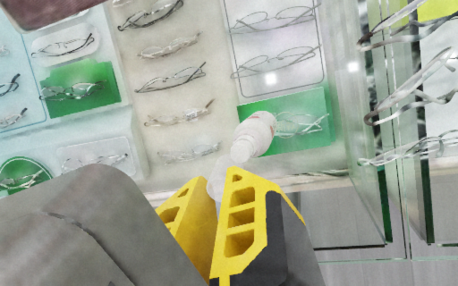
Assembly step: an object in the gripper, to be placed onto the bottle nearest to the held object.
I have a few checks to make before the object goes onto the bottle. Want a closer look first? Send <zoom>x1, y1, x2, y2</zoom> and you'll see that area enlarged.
<zoom>180, 120, 280, 220</zoom>
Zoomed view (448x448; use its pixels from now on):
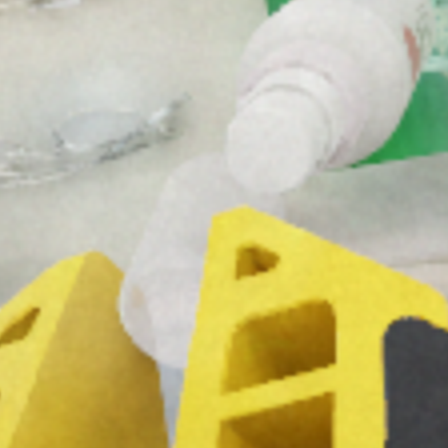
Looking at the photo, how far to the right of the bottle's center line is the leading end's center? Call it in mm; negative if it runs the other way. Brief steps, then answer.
Leading end at (222, 209), bottle at (267, 153)
Gap along the axis ≈ 8.0 mm
Pushed straight on, it lands at (236, 192)
Its miss has a component of 30.7 px to the left
Scale that way ≈ 7.24 px/mm
Offset = 30.7 / 7.24 = 4.2 mm
=> -4.2
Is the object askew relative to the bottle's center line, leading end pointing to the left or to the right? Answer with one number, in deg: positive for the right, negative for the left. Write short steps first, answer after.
Leading end at (222, 209)
20 mm back along its center line: (192, 294)
If it were straight, that would be at (182, 259)
The difference has a component of 8.3 px to the right
At about 8.35 px/mm, that's 8.3 / 8.35 = 1.0 mm
Its rear end leans asin(1.0 / 20) = 3° that way, so its leading end points to the left
=> -3
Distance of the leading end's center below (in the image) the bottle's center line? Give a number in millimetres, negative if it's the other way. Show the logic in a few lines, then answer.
Leading end at (222, 209), bottle at (267, 153)
Gap along the axis ≈ 8.0 mm
Pushed straight on, it lands at (236, 192)
Its miss has a component of 41.1 px toward the bottom of the picture
Scale that way ≈ 7.12 px/mm
Offset = 41.1 / 7.12 = 5.8 mm
=> 5.8
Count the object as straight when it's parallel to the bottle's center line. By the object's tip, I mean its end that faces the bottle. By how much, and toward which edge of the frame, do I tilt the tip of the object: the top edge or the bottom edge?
13° toward the bottom edge
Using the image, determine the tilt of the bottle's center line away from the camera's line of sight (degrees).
19
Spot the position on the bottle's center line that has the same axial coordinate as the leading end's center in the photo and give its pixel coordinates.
(254, 168)
